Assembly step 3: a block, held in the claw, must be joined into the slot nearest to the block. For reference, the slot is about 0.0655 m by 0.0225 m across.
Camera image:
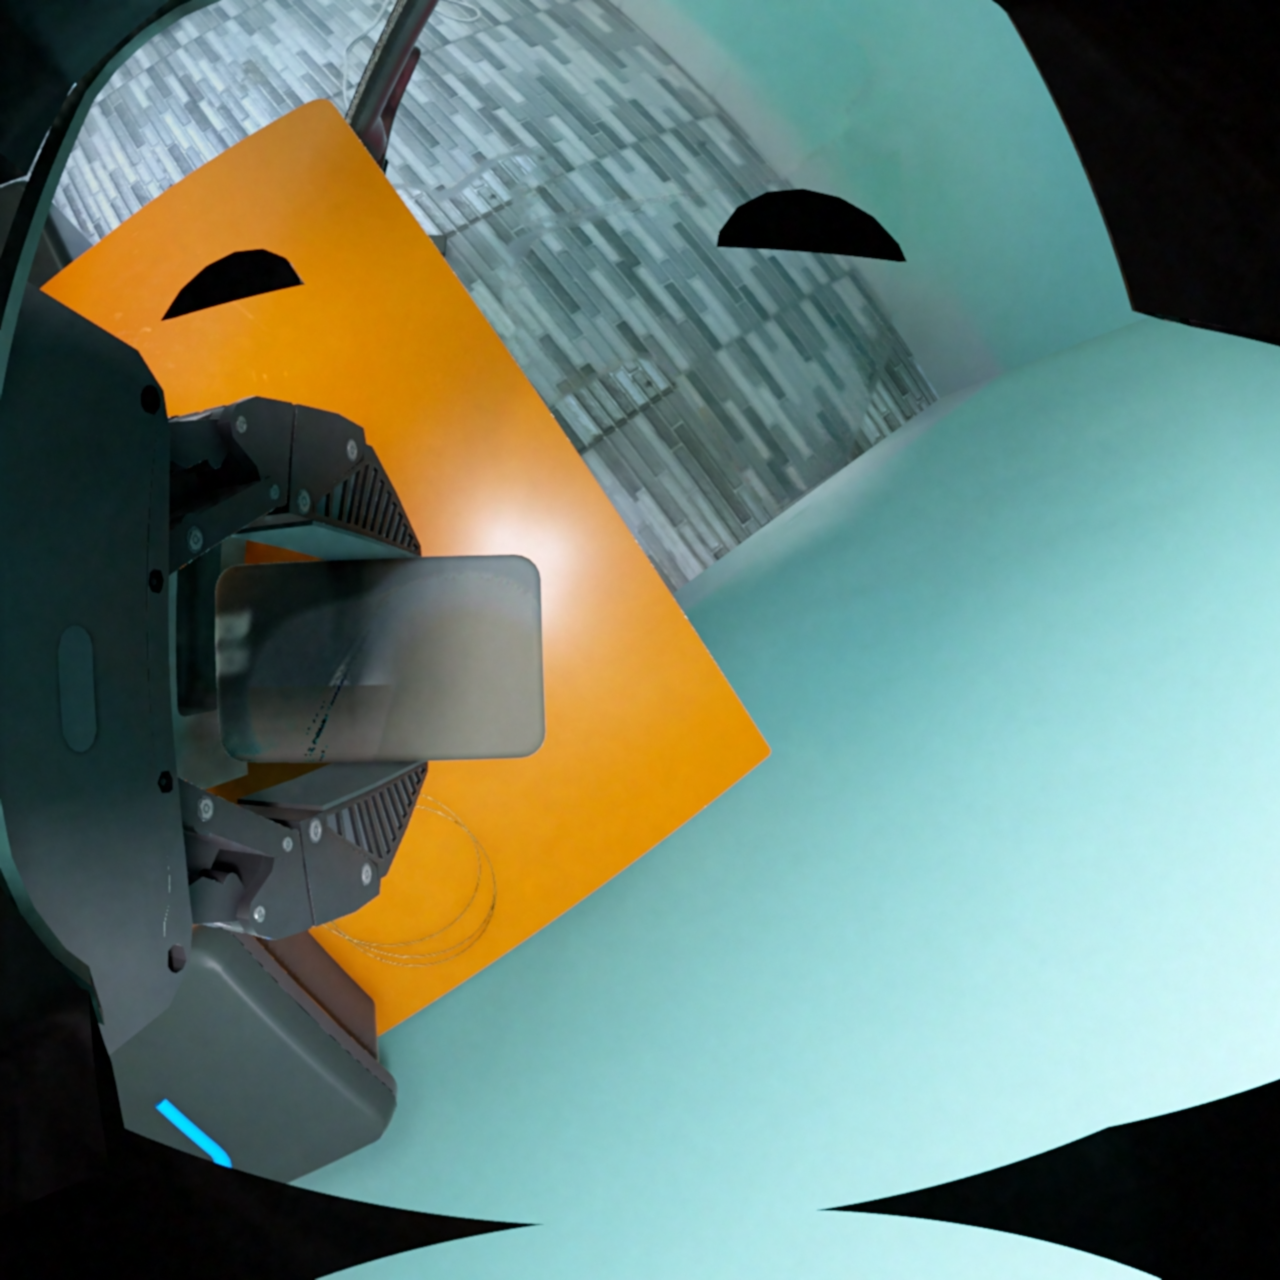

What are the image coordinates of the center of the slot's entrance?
[198, 615]
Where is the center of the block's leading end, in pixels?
[224, 663]
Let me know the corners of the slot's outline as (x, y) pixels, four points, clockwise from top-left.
[180, 512], [223, 520], [220, 709], [177, 718]
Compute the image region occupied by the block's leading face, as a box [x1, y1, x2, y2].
[213, 575, 240, 752]
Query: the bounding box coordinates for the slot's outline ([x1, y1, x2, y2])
[177, 512, 223, 718]
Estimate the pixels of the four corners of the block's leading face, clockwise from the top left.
[213, 575], [235, 581], [240, 744], [218, 752]
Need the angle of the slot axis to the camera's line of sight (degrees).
47°
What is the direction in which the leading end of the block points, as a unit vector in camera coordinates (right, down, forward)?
[-0.98, 0.03, -0.19]
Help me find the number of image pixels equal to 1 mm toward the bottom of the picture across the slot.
3.0
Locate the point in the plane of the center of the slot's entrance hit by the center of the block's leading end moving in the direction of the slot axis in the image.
[196, 661]
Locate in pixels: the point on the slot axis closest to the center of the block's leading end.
[226, 616]
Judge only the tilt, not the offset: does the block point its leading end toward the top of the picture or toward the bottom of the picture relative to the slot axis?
down
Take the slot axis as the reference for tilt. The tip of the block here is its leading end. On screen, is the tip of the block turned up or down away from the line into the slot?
down
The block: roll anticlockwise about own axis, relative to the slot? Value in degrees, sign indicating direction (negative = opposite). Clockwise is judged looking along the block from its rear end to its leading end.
-3
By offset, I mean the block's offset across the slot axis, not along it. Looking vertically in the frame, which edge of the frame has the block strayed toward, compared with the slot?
The bottom edge
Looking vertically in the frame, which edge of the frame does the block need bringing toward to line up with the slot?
The top edge
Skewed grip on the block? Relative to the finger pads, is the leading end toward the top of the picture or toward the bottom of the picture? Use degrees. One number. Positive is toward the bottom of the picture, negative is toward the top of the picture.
0
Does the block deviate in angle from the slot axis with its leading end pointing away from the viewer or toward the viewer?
toward
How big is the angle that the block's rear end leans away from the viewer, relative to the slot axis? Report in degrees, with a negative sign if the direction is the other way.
15
